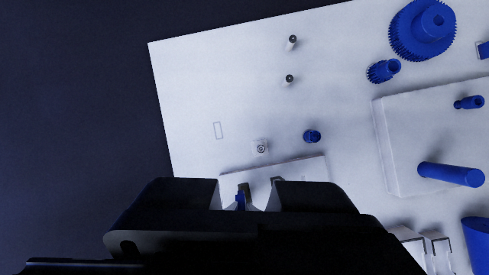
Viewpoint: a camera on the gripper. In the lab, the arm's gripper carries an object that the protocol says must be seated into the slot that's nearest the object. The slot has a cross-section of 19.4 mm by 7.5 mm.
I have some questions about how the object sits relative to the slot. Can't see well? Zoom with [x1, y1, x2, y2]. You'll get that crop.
[200, 150, 300, 250]
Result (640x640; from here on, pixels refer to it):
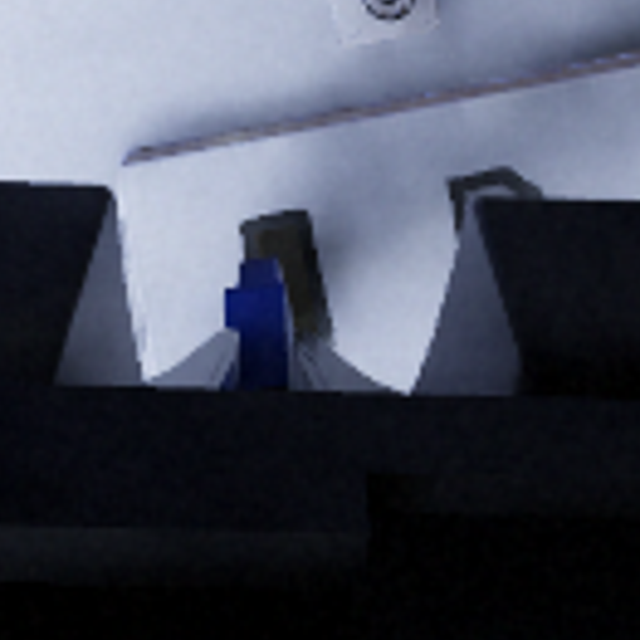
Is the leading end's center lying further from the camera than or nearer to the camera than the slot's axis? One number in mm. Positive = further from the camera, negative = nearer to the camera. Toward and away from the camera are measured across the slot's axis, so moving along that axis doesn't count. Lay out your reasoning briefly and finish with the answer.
Leading end at (267, 308), slot at (286, 285)
Gap along the axis ≈ 3.1 mm
Pushed straight in, it lands at (268, 301)
Its miss has a component of 17.1 px further from the camera
Scale that way ≈ 5.95 px/mm
Offset = 17.1 / 5.95 = 2.9 mm
=> 2.9
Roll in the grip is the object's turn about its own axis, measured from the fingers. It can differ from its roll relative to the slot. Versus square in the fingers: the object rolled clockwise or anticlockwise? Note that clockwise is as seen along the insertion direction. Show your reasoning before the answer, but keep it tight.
Across its leading end, its midline runs from (248, 311) to (287, 305)
Square in the fingers, that would run from (248, 307) to (287, 309)
So it's rolled about 12° anticlockwise
=> anticlockwise
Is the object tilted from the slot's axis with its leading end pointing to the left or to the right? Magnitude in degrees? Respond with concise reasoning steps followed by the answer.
Leading end at (267, 308)
10 mm back along its center line: (266, 346)
If it were straight, that would be at (265, 333)
The difference has a component of 1.0 px to the right
At about 6.47 px/mm, that's 1.0 / 6.47 = 0.2 mm
Its back end leans asin(0.2 / 10) = 1° that way, so its leading end points to the left
=> left, 1°
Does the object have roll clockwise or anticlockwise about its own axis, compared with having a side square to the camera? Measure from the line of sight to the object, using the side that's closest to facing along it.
anticlockwise
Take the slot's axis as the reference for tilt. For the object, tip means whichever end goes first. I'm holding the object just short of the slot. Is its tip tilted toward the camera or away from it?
Toward the camera.
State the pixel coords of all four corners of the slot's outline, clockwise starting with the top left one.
(253, 232), (297, 224), (319, 337), (275, 345)
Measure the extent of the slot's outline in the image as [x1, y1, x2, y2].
[253, 224, 319, 345]
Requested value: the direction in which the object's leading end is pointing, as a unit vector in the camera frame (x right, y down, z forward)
[0.01, -0.21, 0.98]
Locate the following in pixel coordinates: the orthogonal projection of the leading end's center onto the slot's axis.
(286, 291)
